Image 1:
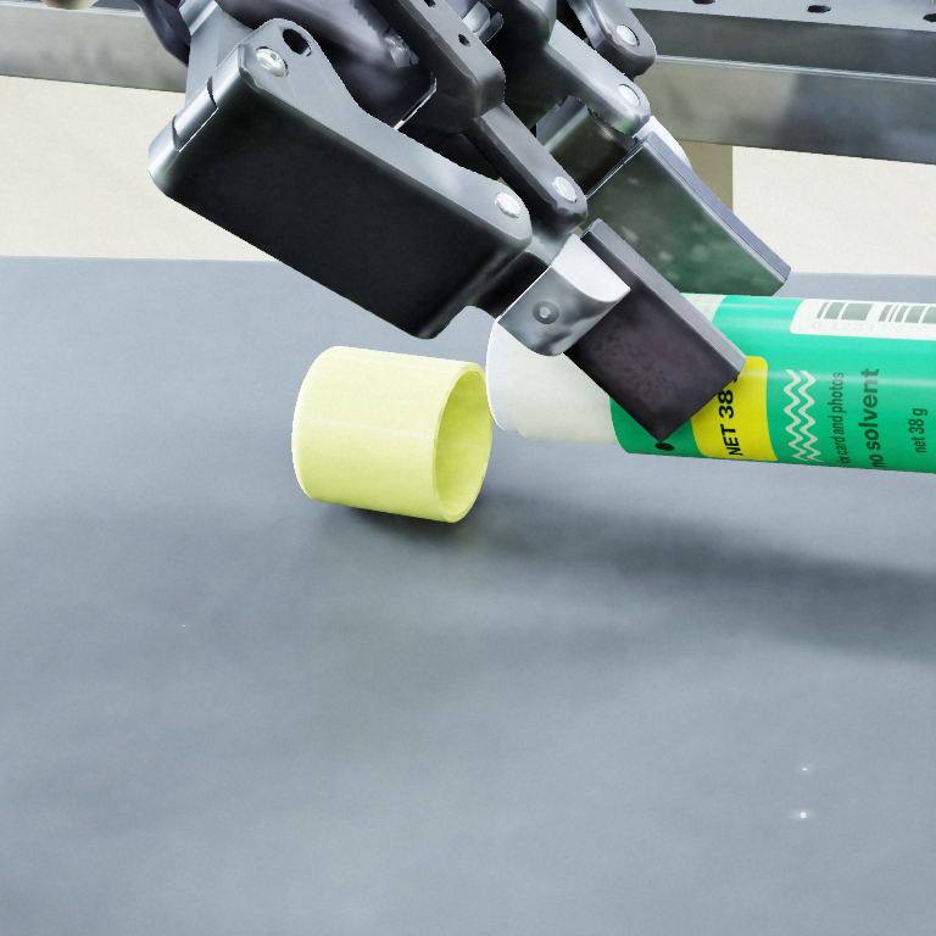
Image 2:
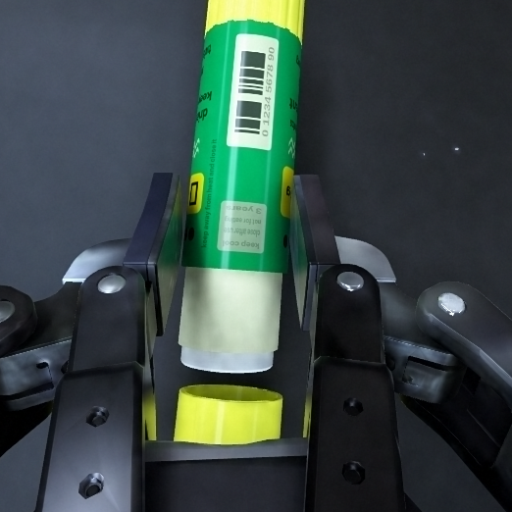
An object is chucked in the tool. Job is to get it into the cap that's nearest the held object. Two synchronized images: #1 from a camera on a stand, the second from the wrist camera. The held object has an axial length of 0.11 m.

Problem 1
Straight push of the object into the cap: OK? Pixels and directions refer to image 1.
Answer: Not yet. Swing the object's tail end 4.1° down in the image, pivoting on its leading end. Shift the object 15.6 mm down in the image and 6.5 mm away from the camera. Then push it straight in.
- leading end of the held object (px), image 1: (509,365)
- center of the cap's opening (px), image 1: (463,442)
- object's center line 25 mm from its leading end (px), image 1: (636,372)
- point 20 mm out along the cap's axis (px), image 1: (562,457)
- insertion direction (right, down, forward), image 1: [-0.93, -0.14, 0.35]
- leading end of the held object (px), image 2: (226,364)
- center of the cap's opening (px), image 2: (231,392)
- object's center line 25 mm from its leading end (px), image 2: (234,270)
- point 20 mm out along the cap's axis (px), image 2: (237,322)
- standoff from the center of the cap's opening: 9.4 mm
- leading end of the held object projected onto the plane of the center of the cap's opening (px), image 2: (223,401)
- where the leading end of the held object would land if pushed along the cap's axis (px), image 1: (462,359)
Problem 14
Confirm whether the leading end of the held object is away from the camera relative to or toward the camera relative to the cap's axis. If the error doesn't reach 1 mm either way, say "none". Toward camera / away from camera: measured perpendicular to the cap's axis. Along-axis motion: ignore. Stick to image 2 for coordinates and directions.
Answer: toward
